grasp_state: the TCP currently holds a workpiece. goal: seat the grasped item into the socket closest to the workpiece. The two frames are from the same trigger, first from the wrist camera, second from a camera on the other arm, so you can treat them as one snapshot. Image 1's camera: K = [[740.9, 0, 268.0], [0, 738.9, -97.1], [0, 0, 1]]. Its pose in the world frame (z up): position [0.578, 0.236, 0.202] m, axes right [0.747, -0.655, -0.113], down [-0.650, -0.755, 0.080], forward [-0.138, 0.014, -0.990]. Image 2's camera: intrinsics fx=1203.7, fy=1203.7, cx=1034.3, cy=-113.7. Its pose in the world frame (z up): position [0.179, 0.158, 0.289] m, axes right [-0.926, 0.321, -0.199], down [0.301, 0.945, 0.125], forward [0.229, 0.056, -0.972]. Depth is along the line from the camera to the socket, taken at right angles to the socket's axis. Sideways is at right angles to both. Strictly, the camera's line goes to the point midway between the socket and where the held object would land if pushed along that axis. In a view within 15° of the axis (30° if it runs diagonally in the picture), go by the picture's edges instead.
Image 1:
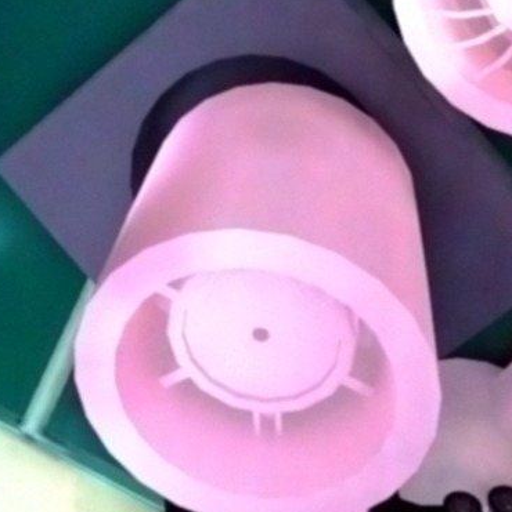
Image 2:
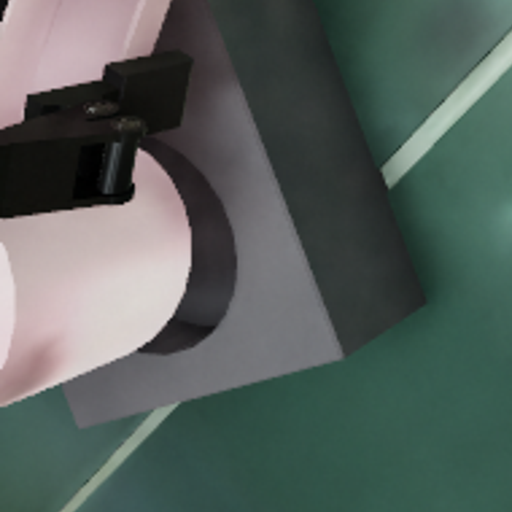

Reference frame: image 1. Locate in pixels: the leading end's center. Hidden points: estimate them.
x=281, y=202
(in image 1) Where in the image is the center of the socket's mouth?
x=259, y=184
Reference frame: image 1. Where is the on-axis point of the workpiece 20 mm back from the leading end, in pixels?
x=271, y=266
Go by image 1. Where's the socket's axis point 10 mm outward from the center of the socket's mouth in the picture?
x=253, y=204
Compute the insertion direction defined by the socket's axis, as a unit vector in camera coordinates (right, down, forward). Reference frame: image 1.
[0.11, -0.08, 0.99]
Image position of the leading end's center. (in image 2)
x=89, y=246
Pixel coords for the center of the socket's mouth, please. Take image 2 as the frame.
x=137, y=244
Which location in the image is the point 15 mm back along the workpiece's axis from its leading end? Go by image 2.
x=35, y=262
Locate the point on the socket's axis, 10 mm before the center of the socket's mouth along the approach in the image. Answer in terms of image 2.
x=102, y=259
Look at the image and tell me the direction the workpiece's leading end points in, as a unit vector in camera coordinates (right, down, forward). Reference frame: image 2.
[0.13, 0.03, 0.99]
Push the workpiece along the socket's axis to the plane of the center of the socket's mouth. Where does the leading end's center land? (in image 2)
x=119, y=233
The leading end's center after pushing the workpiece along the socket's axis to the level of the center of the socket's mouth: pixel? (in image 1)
x=284, y=185
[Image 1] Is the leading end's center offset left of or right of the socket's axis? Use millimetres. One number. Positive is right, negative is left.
6.0
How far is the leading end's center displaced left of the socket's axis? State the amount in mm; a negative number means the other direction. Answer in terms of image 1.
-6.0
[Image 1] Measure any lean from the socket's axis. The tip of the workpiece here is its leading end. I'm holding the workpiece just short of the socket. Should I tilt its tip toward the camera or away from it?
Away from the camera.
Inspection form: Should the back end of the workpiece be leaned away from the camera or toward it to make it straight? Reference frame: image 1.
The back end should be leaned 10° toward the camera.
